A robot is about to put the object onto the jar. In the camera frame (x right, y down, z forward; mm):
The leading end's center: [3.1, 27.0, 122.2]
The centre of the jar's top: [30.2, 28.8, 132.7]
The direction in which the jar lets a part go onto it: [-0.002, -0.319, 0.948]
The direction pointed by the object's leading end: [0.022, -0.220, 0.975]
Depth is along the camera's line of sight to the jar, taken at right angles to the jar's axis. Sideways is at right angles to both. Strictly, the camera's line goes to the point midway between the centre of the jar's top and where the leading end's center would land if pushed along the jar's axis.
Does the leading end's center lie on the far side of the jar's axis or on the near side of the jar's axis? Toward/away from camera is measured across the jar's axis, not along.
near side
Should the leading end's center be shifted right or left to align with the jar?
right
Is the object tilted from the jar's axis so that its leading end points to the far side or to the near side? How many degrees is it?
far side, 6 deg
